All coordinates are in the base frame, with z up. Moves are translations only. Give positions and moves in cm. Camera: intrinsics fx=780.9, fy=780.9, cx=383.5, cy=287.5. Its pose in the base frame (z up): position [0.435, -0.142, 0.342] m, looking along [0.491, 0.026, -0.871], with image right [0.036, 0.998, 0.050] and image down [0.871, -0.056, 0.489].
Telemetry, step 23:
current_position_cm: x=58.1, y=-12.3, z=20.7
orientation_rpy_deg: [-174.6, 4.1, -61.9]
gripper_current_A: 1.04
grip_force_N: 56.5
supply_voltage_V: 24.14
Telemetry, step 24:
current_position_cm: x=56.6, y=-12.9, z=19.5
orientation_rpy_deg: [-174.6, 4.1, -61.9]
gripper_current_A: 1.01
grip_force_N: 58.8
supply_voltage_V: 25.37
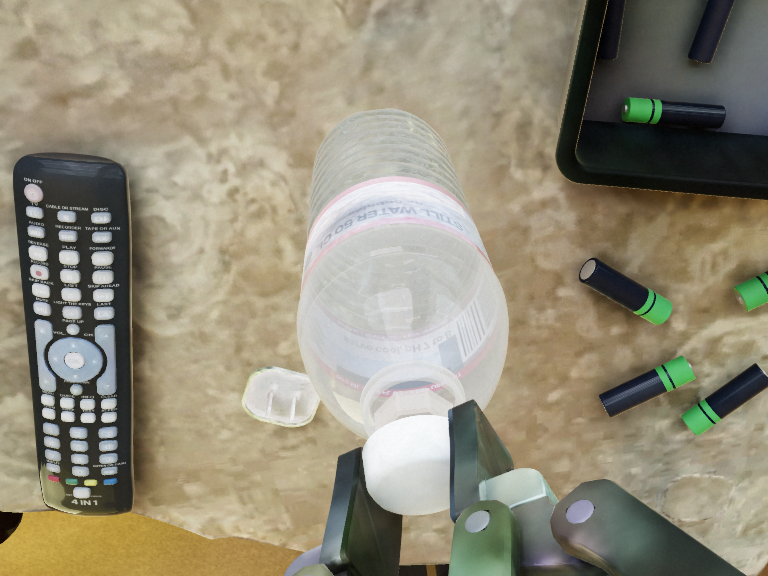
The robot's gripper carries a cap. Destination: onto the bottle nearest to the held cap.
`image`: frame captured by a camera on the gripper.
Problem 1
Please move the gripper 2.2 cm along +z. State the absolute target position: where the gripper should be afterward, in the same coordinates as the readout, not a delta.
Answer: x=56.6, y=-12.9, z=21.7

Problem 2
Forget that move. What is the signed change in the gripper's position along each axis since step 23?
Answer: x=-1.5, y=-0.6, z=-1.2

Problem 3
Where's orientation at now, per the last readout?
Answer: [-174.6, 4.1, -61.9]

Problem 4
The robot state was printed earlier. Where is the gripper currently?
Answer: x=56.6, y=-12.9, z=19.5
